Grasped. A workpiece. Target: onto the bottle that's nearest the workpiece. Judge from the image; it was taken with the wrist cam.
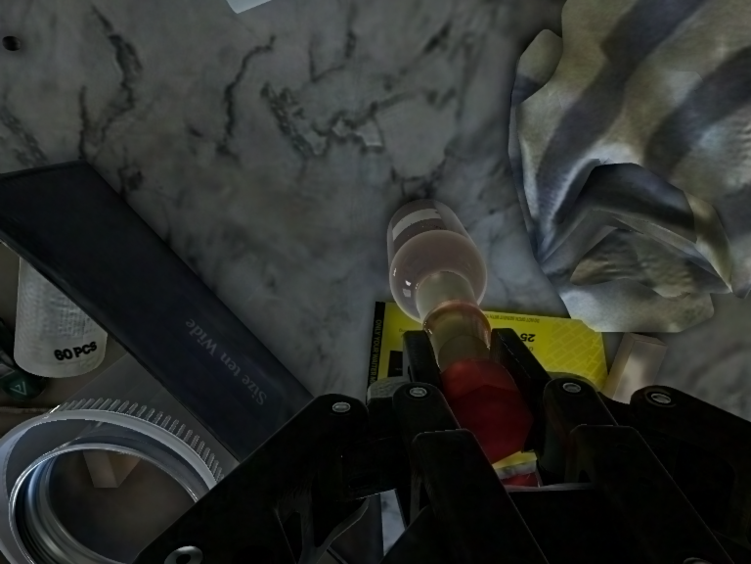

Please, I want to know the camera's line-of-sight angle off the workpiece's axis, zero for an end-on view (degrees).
33

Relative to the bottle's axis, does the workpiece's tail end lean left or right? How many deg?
4 deg right

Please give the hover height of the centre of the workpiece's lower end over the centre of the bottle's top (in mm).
34

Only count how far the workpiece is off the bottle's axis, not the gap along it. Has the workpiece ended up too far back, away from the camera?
No

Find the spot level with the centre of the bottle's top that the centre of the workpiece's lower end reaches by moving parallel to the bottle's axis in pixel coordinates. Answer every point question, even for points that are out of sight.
[456, 342]

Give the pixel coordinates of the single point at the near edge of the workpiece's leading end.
[462, 359]

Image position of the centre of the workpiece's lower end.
[473, 396]

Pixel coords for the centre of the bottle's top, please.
[464, 359]
